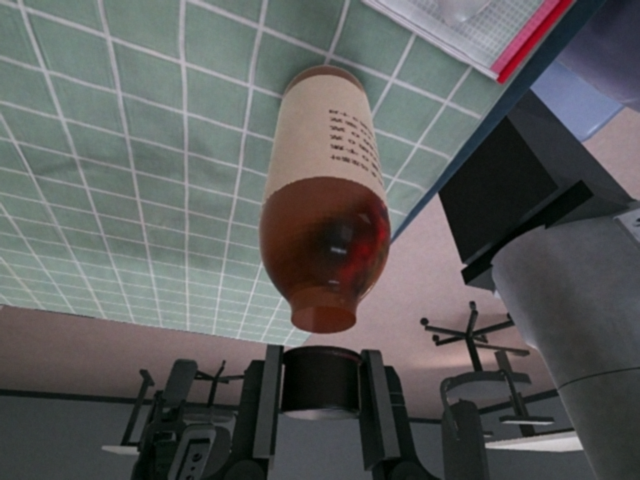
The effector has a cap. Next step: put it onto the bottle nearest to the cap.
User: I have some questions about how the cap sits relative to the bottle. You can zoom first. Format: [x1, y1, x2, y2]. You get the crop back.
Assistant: [200, 290, 380, 470]
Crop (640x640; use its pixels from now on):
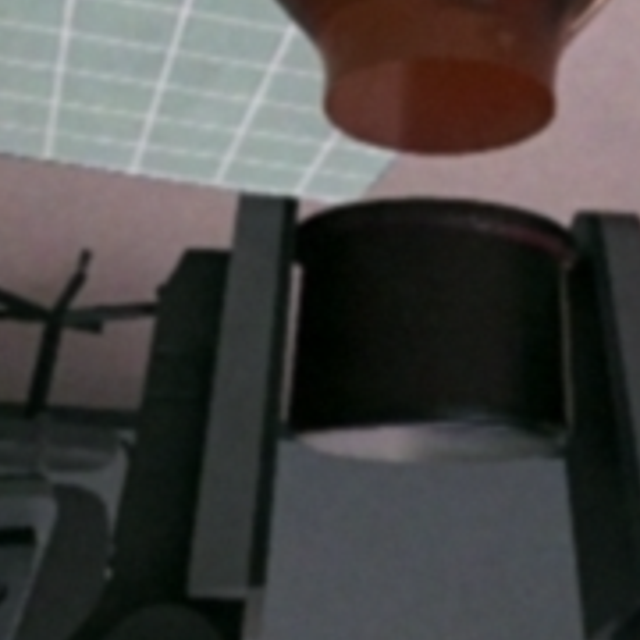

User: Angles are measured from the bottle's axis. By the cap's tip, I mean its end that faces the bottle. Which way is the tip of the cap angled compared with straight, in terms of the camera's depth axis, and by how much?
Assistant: Toward the camera, 2°

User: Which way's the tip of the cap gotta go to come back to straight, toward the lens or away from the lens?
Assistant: Away

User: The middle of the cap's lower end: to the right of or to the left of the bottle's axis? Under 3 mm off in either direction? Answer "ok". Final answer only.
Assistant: ok

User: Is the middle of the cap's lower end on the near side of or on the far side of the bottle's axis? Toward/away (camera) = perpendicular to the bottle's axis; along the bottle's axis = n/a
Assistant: Far side

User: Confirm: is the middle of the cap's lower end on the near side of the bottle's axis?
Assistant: No
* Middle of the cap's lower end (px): [433, 242]
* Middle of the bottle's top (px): [439, 110]
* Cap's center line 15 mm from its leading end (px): [430, 383]
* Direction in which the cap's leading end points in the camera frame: [0.02, -0.80, 0.60]
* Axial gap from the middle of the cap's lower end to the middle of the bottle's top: 10 mm
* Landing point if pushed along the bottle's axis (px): [433, 161]
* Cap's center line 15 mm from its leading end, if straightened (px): [431, 383]
